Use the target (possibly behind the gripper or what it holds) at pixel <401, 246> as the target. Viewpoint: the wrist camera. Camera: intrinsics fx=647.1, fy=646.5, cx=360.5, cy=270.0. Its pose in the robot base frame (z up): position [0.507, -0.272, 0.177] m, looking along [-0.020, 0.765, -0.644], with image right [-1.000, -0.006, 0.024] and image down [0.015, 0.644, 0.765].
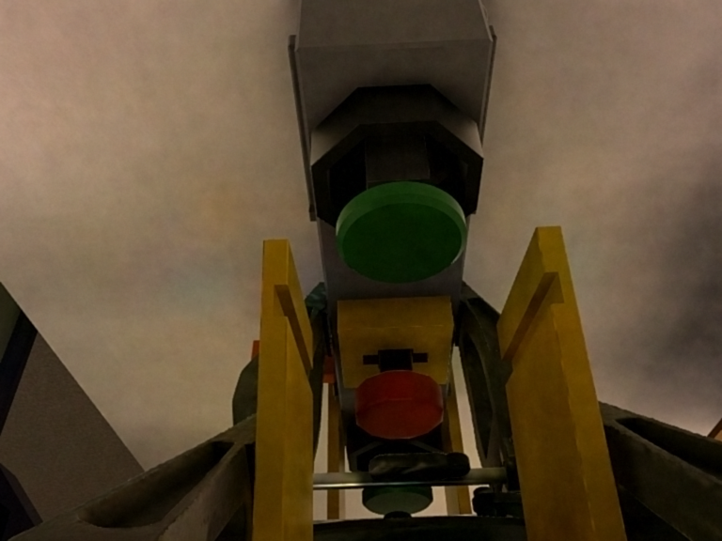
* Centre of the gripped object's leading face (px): [407, 287]
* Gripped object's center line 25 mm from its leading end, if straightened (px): [416, 381]
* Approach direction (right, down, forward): [-0.02, -0.76, 0.64]
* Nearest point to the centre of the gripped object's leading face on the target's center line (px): [405, 286]

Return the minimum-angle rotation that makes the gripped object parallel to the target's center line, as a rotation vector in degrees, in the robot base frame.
[13, 1, 0]
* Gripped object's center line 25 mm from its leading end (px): [415, 392]

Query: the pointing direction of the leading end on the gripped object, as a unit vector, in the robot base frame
[0.01, -0.22, -0.98]

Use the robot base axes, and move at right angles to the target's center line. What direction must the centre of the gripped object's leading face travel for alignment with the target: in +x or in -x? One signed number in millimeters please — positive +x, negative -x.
1

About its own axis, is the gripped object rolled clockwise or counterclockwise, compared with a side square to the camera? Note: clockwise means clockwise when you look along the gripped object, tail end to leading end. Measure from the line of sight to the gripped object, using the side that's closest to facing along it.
Clockwise

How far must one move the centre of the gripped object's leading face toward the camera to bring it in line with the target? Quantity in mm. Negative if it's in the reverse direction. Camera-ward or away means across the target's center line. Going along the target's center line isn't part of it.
0

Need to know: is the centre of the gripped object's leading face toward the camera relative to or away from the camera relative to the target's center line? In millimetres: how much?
0 mm
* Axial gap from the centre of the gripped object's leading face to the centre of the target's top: 13 mm

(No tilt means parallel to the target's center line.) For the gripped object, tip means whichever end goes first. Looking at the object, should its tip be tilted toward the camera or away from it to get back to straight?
away
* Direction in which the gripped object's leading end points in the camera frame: [-0.04, -0.89, 0.46]
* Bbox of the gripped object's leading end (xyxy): [263, 224, 561, 333]
